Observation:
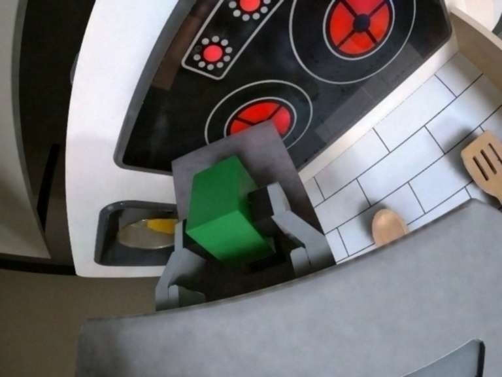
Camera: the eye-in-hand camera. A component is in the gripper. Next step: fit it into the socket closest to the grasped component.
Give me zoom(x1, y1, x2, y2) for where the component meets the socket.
zoom(190, 160, 330, 300)
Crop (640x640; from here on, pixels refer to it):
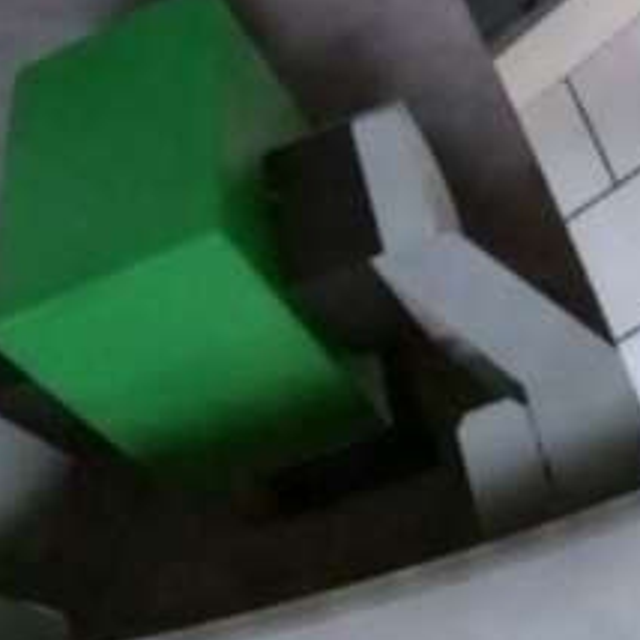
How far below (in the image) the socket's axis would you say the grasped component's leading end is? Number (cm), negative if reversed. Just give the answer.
0.0
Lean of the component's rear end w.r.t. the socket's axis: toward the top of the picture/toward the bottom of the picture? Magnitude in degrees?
Up, 18°
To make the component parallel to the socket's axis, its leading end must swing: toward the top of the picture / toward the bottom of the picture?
Up
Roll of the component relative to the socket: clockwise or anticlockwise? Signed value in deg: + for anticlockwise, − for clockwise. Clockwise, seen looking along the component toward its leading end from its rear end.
-4
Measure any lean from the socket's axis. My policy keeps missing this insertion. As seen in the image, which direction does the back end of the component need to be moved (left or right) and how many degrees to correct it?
Right, 13 degrees
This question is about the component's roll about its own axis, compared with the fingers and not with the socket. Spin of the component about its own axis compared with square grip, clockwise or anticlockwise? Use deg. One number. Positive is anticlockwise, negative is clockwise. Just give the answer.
-1
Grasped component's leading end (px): (272, 333)
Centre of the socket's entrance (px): (300, 364)
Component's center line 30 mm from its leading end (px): (135, 180)
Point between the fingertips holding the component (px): (180, 215)
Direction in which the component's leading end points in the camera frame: [0.46, 0.64, 0.62]
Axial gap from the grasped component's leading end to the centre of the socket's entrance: 1.7 cm
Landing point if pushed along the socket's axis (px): (305, 364)
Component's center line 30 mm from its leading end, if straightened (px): (189, 254)
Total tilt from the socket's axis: 23°
